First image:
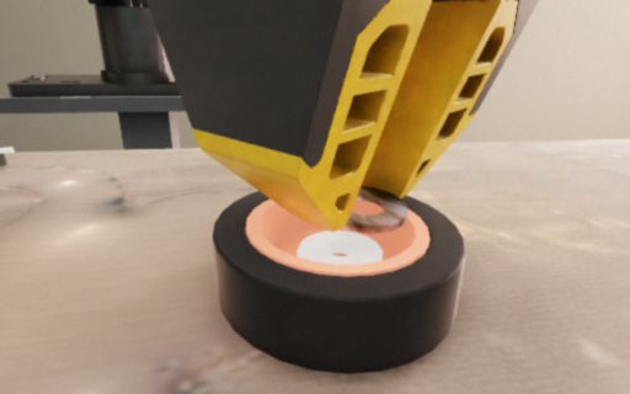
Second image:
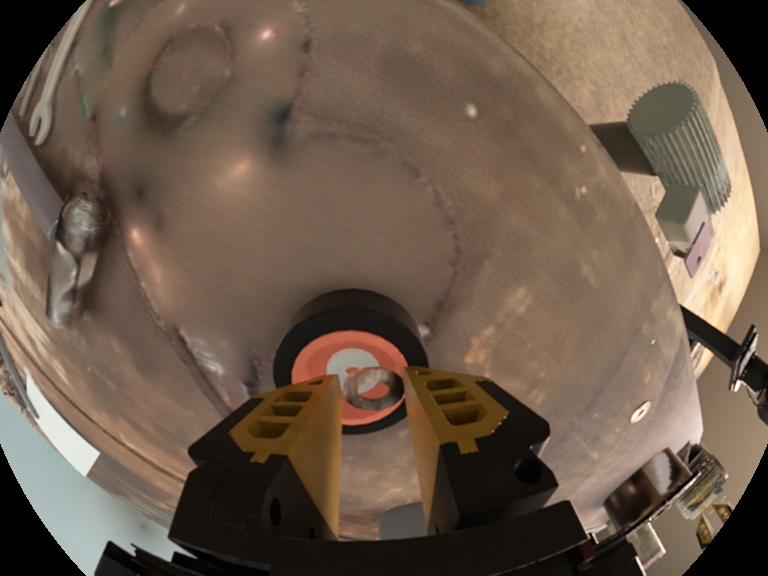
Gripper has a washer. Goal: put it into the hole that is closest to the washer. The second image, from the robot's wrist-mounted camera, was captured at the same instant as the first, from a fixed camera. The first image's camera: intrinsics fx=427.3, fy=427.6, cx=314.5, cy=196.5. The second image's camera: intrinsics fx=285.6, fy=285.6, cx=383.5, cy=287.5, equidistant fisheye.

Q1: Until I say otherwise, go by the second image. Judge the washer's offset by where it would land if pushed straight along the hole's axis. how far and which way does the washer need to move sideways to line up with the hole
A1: 10 mm left
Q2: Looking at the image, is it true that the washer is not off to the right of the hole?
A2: No
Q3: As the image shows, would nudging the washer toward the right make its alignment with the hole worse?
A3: Yes
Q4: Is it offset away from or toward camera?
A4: Away
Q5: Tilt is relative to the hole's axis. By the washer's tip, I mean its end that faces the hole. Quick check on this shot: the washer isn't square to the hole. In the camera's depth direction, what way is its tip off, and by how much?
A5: Toward the camera, 4.8°
